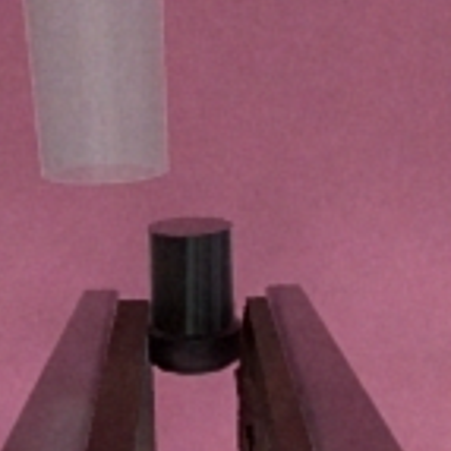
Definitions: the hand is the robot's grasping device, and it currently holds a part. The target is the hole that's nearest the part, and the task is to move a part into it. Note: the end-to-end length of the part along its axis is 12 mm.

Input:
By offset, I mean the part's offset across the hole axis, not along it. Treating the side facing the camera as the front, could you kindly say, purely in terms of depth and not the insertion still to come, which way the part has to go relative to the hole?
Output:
Toward the front

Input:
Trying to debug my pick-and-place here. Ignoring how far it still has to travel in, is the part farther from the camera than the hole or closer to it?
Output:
Farther

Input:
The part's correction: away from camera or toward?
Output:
Toward the camera.

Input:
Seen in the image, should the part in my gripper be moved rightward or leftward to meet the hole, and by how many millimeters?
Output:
Leftward, 6 mm

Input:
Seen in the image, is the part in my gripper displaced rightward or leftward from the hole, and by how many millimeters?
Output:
Rightward, 6 mm
